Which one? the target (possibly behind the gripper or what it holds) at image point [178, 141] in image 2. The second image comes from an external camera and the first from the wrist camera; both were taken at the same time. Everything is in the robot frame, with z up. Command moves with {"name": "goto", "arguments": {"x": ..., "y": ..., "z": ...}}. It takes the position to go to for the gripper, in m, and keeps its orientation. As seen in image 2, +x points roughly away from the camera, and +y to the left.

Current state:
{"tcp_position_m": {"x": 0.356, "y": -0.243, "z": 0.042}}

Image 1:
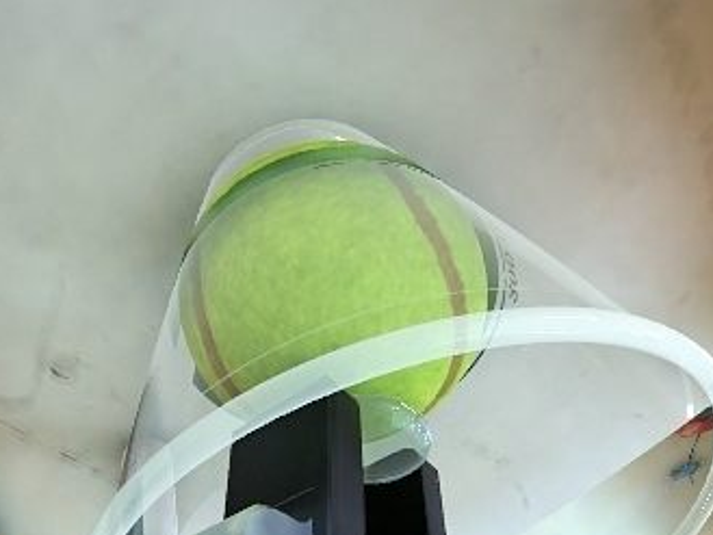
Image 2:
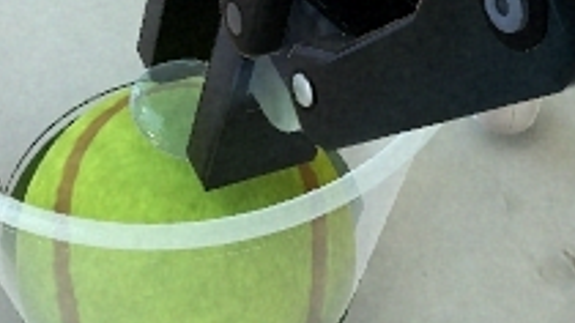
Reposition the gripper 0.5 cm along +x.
{"name": "goto", "arguments": {"x": 0.361, "y": -0.243, "z": 0.042}}

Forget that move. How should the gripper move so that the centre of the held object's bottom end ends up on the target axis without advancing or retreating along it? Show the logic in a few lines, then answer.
Now at {"x": 0.356, "y": -0.243, "z": 0.042}
Move by {"x": 0.000, "y": 0.002, "z": 0.000}
x: 0.356 + 0.000 = 0.356
y: -0.243 + 0.002 = -0.241
z: 0.042 + 0.000 = 0.042
Answer: {"name": "goto", "arguments": {"x": 0.356, "y": -0.241, "z": 0.042}}
